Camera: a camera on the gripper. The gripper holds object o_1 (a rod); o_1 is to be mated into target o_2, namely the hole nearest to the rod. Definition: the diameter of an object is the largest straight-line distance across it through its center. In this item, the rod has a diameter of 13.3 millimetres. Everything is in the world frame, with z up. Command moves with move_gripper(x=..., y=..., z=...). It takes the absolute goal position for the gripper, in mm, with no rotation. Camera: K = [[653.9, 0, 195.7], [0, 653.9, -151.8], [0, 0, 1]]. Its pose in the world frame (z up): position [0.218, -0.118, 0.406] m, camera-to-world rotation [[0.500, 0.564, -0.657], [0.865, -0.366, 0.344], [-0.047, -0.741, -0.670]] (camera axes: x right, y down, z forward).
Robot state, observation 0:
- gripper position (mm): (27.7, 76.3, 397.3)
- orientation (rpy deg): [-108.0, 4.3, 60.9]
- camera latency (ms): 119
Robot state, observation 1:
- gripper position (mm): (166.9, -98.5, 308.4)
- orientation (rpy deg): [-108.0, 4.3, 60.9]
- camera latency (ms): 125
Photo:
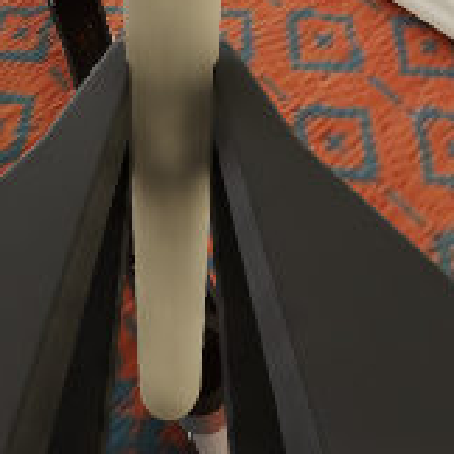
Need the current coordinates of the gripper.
(166.9, -98.5, 308.4)
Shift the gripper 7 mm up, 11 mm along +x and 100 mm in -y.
move_gripper(x=177.9, y=-198.5, z=315.4)
